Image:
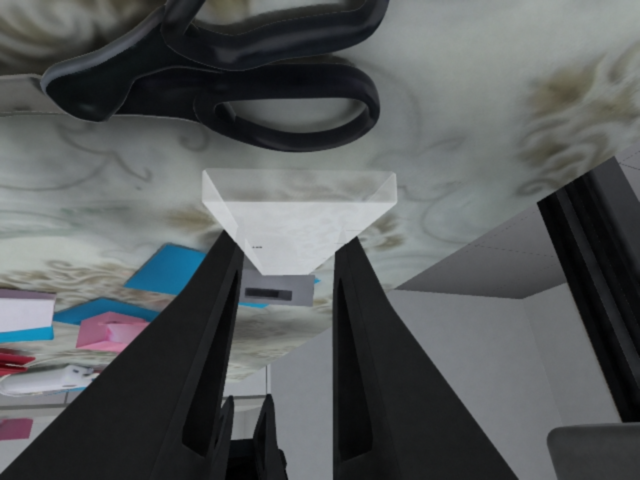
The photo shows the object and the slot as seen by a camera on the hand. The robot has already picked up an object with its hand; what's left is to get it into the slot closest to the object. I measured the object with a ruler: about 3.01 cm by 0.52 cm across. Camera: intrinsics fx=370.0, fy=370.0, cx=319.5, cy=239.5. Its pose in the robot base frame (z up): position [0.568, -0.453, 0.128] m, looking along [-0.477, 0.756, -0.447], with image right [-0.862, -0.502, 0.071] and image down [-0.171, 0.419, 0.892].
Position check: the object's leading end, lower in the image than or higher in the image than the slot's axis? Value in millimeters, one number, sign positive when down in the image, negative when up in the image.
-16

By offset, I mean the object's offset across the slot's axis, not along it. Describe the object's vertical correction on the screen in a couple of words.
Move it down

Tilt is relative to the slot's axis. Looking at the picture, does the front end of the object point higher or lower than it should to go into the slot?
lower

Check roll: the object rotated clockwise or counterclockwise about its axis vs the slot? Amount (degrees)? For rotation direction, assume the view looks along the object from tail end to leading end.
Counterclockwise, 5°

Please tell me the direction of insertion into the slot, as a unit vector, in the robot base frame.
[-0.13, 0.92, -0.37]

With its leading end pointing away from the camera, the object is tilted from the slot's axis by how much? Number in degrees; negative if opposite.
16

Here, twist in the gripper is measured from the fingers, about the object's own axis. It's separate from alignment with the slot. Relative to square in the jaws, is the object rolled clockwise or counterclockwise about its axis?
Counterclockwise

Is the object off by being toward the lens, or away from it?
Away from the lens, 8 mm.

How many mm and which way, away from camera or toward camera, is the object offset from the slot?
8 mm away from the camera.

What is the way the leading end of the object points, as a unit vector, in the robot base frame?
[-0.40, 0.86, -0.31]

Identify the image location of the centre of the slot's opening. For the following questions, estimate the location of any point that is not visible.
[268, 294]

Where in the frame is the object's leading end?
[285, 271]

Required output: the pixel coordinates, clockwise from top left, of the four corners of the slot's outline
[245, 287], [292, 290], [291, 300], [244, 298]

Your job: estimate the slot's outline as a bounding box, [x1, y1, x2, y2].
[244, 287, 292, 300]

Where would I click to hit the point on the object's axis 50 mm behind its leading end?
[286, 264]

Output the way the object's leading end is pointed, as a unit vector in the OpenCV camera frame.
[-0.10, 0.15, 0.98]

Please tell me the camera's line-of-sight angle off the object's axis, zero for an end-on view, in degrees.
4°

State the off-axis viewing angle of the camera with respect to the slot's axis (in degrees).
15°

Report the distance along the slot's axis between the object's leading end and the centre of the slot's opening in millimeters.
Hard to tell from nearly end-on: about 0 to 20 mm. A side view would help.

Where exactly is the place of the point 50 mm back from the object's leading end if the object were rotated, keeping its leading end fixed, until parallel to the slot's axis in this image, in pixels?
[312, 271]

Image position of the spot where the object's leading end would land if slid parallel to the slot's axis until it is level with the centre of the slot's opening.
[283, 271]
